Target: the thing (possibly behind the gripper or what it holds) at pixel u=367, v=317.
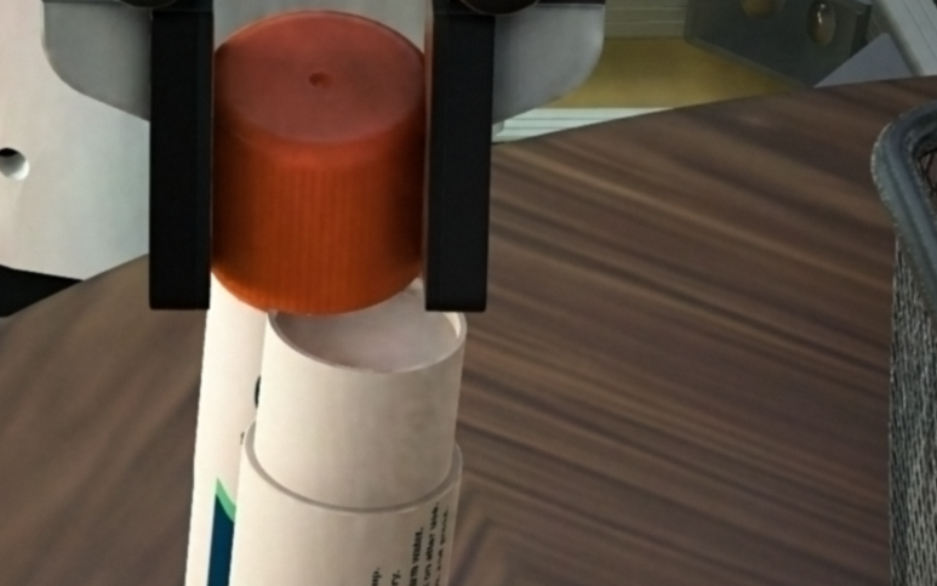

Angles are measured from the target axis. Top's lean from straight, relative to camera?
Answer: 11.3° toward the camera.

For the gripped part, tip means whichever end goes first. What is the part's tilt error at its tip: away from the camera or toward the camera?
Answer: The tip is off by 11.3° away from the camera.

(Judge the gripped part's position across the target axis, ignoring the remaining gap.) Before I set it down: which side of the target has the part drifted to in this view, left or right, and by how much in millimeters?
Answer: Left, 7.2 millimeters

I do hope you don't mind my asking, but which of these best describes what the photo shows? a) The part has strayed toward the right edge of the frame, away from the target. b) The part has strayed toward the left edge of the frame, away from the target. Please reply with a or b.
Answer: b

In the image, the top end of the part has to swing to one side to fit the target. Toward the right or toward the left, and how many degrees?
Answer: Toward the right, 2.8°

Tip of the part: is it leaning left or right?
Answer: Right.
